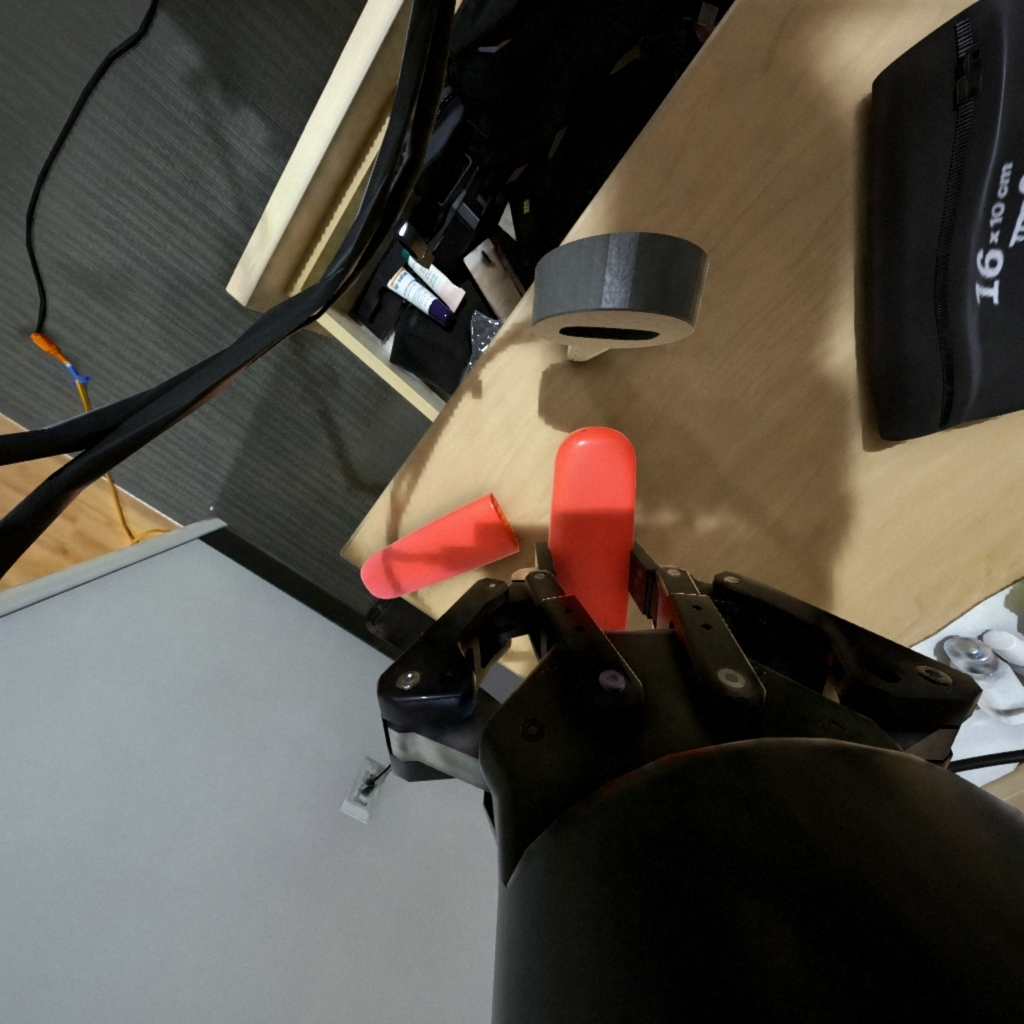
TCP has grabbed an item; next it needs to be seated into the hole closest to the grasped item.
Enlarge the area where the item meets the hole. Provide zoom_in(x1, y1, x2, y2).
zoom_in(350, 310, 770, 730)
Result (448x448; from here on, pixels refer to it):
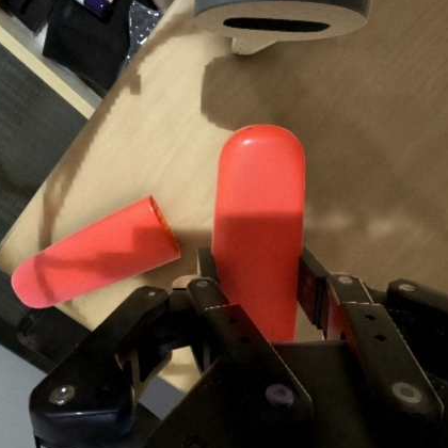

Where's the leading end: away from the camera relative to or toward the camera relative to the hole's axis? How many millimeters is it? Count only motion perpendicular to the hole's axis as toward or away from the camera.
away, 12.4 mm

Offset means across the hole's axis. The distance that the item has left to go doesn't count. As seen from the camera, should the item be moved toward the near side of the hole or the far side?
near

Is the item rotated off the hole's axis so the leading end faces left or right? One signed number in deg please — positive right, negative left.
-5

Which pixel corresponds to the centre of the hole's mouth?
[275, 25]

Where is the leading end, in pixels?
[262, 124]

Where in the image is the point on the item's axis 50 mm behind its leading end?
[255, 237]

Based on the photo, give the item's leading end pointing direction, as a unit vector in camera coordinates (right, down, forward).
[-0.01, -0.96, -0.29]

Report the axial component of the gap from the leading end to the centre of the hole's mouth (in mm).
34.0 mm

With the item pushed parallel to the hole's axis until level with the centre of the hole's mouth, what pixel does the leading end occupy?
[275, 33]

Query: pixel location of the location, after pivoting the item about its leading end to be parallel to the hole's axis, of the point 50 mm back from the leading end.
[246, 236]

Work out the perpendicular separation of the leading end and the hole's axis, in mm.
12.4 mm
